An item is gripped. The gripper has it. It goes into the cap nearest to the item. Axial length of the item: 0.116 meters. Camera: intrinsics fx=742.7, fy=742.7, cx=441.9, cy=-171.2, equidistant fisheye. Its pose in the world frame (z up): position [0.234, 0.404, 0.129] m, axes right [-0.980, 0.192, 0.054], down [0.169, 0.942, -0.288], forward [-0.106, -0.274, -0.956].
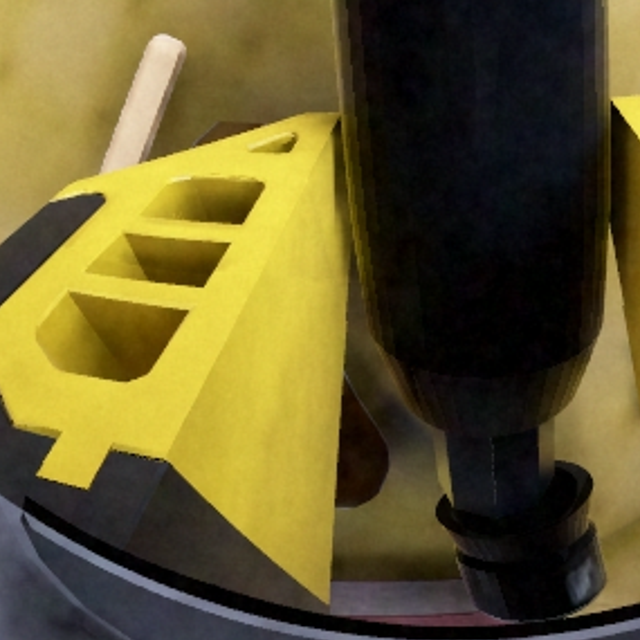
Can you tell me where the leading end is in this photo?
(496, 479)
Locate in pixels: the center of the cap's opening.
(514, 498)
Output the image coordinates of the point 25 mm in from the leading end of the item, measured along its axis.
(492, 377)
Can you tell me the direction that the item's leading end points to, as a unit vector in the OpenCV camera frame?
[0.06, 1.00, -0.03]
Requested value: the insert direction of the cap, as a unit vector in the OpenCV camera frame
[0.20, 0.94, -0.26]
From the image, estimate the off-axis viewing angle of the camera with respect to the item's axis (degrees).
41.5
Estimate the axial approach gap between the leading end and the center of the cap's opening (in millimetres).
3.8
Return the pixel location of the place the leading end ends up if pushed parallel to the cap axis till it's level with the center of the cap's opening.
(500, 495)
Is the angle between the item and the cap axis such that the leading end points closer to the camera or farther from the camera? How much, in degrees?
14.3° farther
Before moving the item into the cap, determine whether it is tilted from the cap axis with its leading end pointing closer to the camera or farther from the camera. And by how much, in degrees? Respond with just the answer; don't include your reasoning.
14.3° farther
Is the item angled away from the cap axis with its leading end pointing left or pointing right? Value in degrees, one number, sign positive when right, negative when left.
-7.4
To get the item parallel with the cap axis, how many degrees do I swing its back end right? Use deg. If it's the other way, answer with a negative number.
-7.4
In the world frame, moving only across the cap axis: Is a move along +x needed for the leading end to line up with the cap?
No
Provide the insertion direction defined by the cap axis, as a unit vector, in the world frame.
[-0.01, 1.00, -0.01]
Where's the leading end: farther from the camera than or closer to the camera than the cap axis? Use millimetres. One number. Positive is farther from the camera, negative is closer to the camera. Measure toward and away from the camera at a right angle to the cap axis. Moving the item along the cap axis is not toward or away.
1.9
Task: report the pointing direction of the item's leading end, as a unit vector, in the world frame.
[0.12, 0.96, -0.25]
